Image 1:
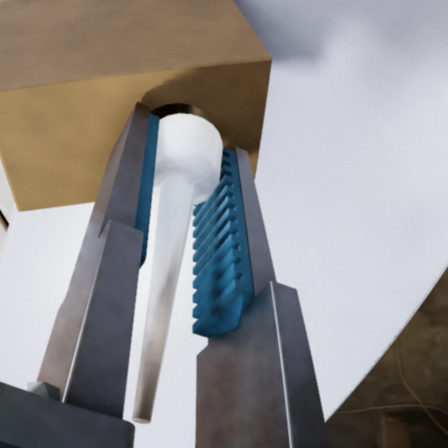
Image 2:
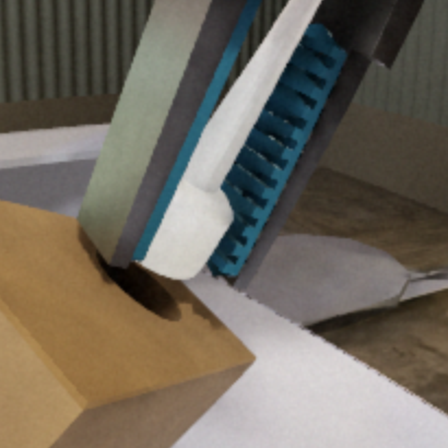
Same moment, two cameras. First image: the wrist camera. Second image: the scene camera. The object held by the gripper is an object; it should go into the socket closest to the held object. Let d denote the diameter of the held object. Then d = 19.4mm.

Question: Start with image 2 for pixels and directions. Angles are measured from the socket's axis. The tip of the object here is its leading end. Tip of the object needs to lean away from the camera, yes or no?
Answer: No
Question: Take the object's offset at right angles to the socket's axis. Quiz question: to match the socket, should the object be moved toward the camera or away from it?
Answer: Toward it
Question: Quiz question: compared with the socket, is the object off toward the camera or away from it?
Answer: Away from it
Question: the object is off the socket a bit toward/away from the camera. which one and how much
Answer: away, 2.8 mm
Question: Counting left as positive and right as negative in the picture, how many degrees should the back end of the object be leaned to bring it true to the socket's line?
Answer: -6°
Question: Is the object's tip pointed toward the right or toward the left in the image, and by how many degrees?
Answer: Toward the right, 6°
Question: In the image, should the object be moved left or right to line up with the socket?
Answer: Right
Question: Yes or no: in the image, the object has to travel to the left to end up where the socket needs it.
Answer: No
